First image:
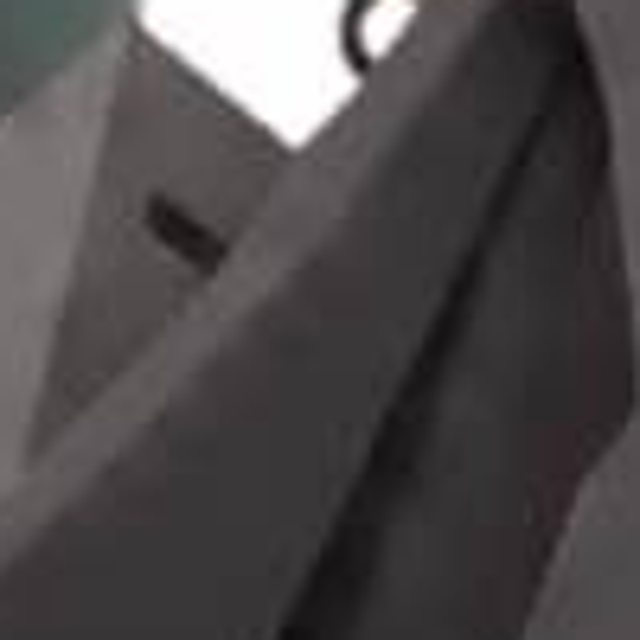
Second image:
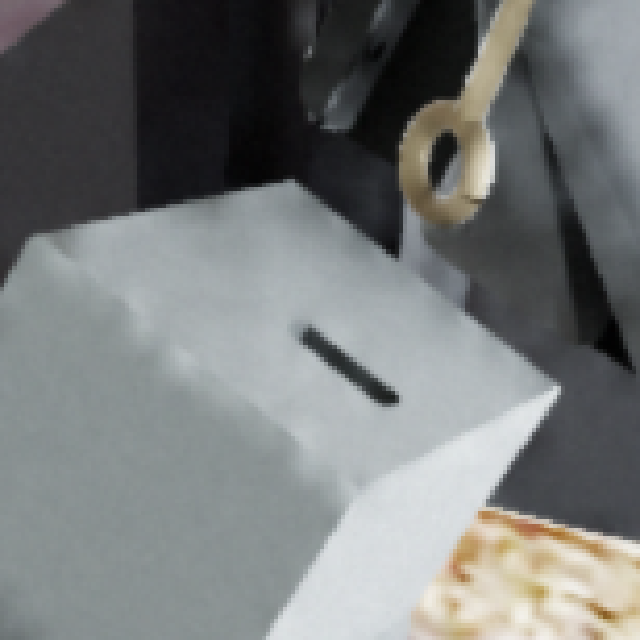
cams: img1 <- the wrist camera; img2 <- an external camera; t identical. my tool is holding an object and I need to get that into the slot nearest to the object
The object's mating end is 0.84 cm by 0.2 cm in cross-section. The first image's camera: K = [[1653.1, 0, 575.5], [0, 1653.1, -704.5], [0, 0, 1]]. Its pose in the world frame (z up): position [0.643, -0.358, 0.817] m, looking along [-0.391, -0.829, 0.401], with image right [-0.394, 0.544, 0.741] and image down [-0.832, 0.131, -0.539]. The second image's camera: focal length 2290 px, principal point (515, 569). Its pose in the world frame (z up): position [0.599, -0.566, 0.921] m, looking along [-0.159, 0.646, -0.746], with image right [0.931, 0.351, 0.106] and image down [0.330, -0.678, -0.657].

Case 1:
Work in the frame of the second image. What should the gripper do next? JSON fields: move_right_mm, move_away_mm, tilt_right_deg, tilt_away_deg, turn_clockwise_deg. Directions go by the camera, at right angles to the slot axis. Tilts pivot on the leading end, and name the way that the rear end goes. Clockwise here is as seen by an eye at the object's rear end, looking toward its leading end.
{"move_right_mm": 0.7, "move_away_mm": 4.4, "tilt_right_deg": 6, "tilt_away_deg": 5, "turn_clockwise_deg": -25}

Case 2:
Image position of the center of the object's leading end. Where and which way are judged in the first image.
(347, 70)

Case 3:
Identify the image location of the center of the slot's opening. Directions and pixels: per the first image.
(200, 246)

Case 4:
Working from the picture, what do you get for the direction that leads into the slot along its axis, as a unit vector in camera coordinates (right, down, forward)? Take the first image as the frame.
[-0.75, 0.66, 0.12]

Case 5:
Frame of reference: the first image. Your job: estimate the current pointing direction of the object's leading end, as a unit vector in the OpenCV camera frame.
[-0.78, 0.63, -0.01]

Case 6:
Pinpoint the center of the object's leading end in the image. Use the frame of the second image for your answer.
(419, 216)

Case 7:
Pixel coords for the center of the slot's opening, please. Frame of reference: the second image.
(342, 363)

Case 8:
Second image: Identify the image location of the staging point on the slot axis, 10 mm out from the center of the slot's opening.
(412, 249)

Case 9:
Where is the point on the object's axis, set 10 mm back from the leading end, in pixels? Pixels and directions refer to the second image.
(481, 86)

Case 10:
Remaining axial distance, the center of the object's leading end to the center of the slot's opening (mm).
13.8 mm

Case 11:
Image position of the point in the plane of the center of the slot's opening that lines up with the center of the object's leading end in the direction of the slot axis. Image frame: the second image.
(320, 378)

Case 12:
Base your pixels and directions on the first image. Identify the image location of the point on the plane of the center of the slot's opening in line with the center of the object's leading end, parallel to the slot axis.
(203, 189)
